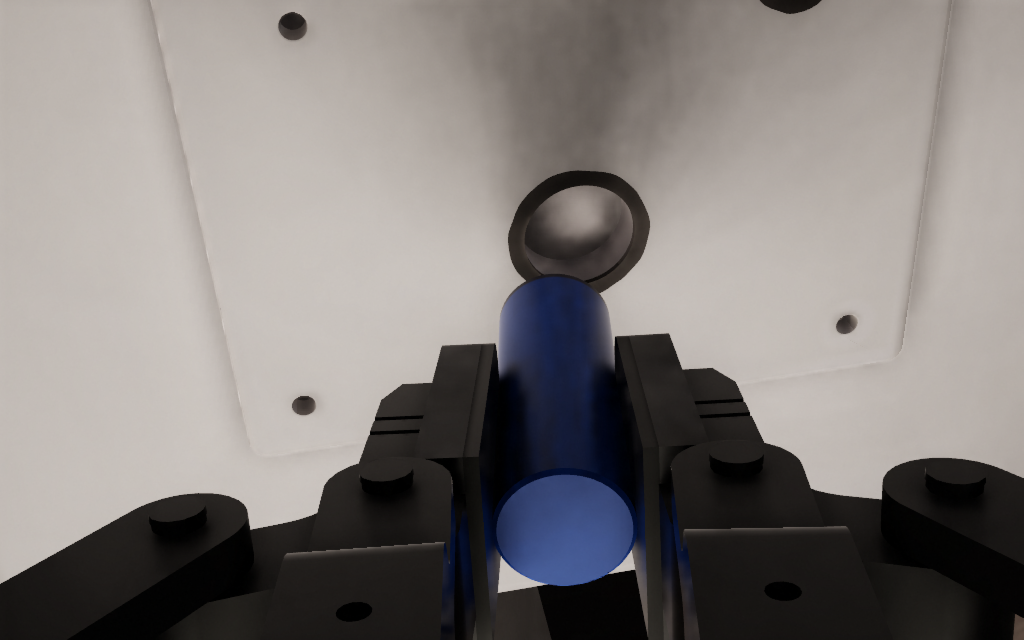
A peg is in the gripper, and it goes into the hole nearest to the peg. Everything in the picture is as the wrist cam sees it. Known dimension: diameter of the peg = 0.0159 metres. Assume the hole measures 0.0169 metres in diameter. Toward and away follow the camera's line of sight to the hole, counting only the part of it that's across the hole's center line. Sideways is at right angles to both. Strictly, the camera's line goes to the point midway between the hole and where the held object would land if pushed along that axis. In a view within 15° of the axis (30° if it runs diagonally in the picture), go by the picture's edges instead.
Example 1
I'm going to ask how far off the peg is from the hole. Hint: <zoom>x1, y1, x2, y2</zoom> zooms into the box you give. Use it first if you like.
<zoom>270, 40, 870, 640</zoom>
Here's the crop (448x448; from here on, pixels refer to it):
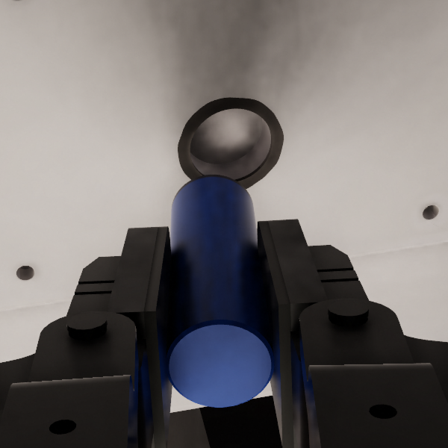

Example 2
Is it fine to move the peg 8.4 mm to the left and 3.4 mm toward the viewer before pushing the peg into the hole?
No. That move goes the wrong way. Swing the peg's back end 8° to the right and 8° away from the viewer, pivoting on its leading end. Shift the peg 8.4 mm to the right and 3.4 mm toward the viewer. Then guide it straight in.
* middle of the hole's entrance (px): [231, 146]
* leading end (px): [212, 210]
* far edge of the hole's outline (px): [244, 179]
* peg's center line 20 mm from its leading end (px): [215, 264]
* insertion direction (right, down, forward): [-0.17, -0.53, 0.83]
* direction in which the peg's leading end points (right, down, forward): [0.01, -0.46, 0.89]
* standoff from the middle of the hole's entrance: 13.5 mm
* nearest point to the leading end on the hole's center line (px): [246, 180]
